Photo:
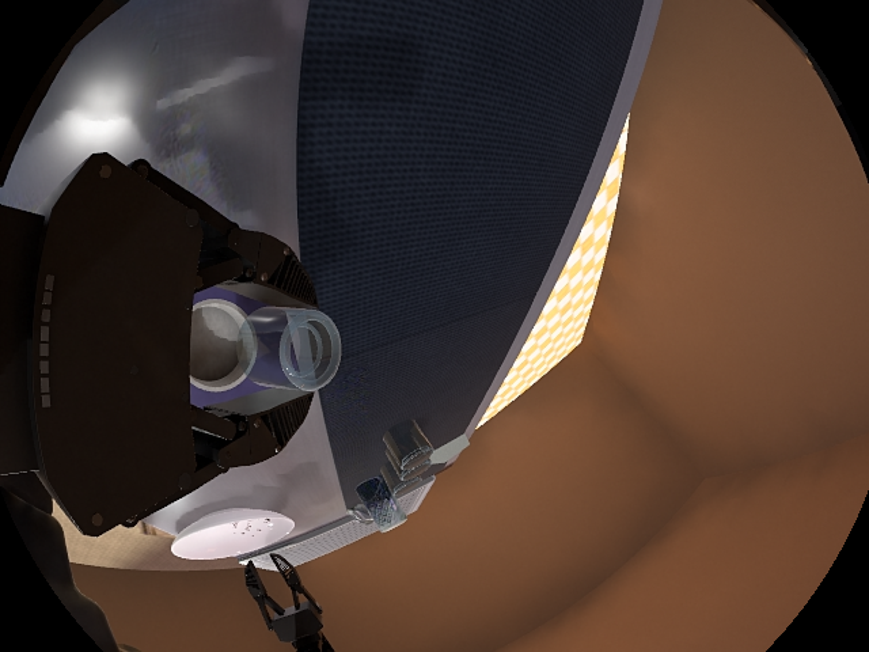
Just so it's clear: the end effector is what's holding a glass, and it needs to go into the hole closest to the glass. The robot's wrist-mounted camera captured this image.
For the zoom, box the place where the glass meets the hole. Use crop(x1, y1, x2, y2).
crop(160, 210, 440, 490)
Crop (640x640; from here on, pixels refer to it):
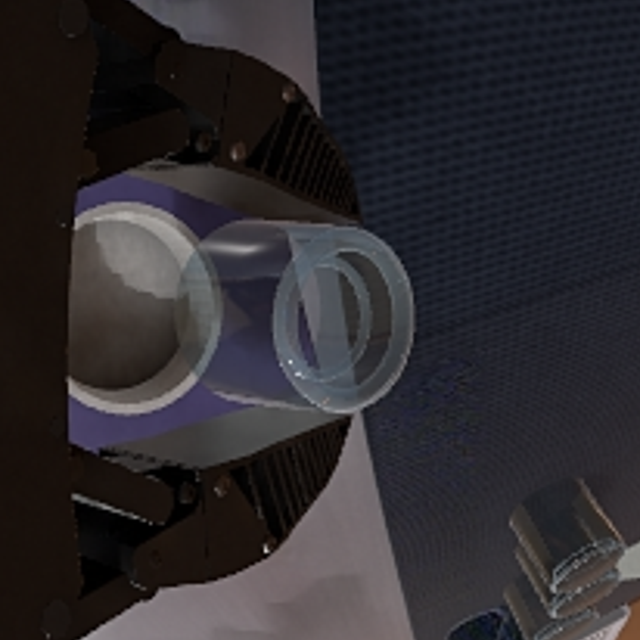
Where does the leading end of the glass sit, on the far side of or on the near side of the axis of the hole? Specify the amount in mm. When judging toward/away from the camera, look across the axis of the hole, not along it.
far side, 33.4 mm
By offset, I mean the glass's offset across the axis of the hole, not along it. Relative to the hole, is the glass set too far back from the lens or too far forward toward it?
Too far back from the lens, 33.4 mm.
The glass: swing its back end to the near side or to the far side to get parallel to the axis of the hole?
near side
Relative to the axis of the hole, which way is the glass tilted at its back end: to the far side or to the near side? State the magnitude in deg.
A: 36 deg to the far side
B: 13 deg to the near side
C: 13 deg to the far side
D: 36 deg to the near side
C
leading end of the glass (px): (252, 311)
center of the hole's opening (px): (128, 308)
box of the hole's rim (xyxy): [39, 212, 213, 403]
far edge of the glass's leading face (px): (319, 322)
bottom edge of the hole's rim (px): (118, 403)
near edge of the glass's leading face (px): (175, 298)
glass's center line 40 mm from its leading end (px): (345, 320)
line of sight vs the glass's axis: 34 deg
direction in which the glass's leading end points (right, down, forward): [-0.89, -0.01, 0.45]
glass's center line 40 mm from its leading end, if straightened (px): (312, 318)
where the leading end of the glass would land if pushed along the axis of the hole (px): (240, 309)
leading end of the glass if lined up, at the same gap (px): (135, 310)
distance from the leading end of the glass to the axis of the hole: 33.7 mm
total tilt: 13 deg
